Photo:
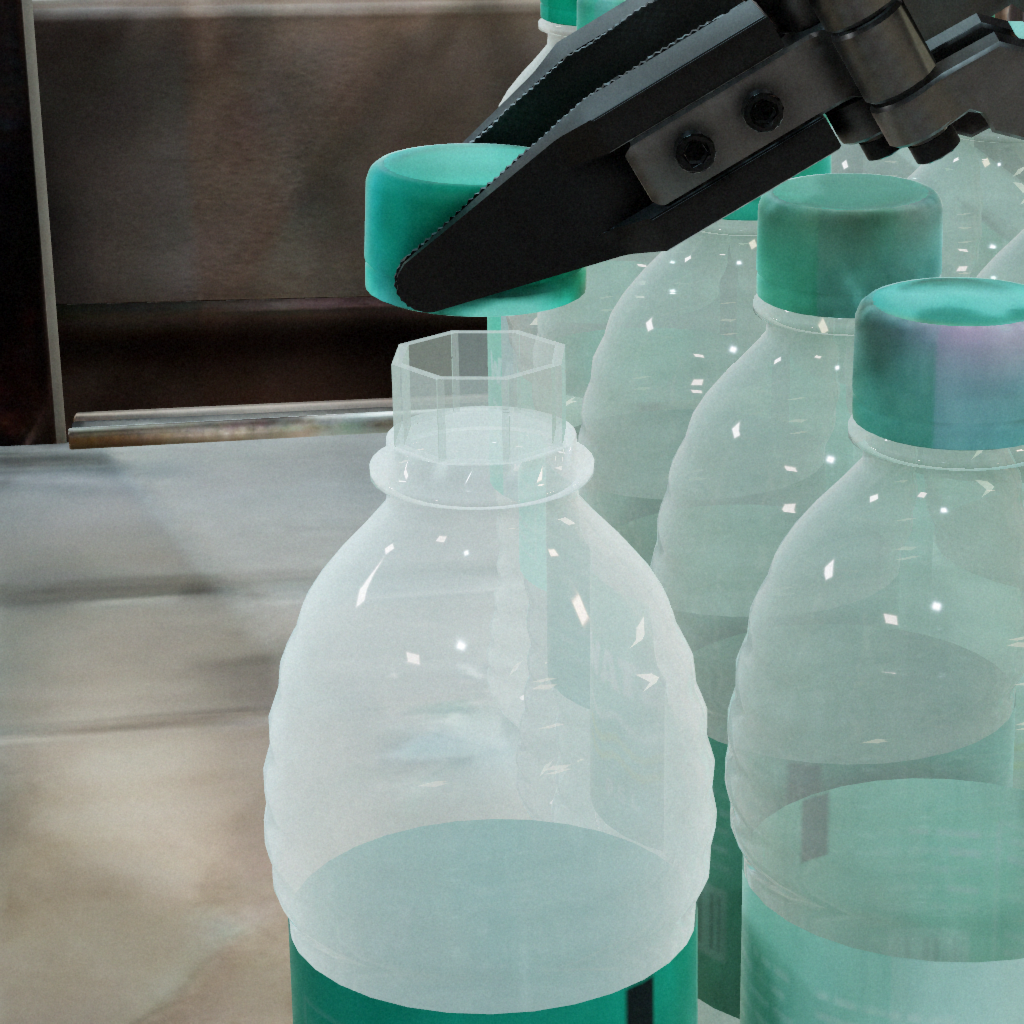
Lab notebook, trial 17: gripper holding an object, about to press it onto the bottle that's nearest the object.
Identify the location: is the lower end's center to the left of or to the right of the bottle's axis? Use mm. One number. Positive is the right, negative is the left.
-0.3
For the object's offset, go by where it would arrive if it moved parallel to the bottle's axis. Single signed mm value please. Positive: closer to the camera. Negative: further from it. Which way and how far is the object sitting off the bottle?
-0.9
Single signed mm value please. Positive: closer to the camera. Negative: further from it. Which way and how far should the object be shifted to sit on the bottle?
0.9
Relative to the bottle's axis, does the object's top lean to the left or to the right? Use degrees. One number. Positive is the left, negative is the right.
-2.1
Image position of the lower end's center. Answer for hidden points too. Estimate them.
[475, 288]
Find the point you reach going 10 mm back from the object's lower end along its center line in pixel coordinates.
[476, 218]
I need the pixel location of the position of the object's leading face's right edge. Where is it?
[586, 289]
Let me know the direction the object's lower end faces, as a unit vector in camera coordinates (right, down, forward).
[-0.02, 0.94, 0.34]
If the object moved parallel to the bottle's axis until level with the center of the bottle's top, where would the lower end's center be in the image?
[477, 352]
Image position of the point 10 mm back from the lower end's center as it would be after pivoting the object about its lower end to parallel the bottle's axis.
[473, 218]
